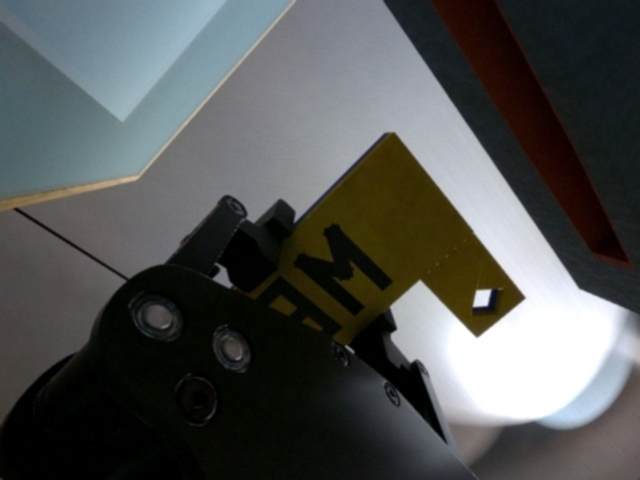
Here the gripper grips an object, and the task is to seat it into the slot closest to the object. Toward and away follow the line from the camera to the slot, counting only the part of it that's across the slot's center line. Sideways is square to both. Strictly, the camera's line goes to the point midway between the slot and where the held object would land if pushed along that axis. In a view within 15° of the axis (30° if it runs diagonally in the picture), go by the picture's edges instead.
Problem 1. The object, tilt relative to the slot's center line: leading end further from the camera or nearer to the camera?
nearer
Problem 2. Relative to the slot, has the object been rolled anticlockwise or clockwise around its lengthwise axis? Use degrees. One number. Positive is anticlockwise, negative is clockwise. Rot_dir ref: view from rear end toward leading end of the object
1.3
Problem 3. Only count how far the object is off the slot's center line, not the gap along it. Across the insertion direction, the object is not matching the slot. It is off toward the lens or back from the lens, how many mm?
Back from the lens, 34.8 mm.
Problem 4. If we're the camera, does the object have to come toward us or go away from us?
toward us
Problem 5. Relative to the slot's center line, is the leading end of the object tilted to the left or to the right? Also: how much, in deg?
right, 3.2 degrees
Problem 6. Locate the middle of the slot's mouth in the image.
(541, 140)
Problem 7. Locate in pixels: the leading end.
(463, 223)
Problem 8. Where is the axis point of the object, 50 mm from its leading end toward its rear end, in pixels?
(358, 318)
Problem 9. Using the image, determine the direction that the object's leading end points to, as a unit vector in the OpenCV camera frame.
[0.71, -0.69, -0.14]
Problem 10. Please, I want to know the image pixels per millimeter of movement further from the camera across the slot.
2.9
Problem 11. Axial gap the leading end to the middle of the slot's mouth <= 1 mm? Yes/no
no
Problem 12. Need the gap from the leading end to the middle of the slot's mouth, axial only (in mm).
15.4 mm
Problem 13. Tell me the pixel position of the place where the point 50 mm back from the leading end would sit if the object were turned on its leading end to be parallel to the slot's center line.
(362, 325)
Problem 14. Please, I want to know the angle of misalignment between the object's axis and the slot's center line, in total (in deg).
4.8 degrees
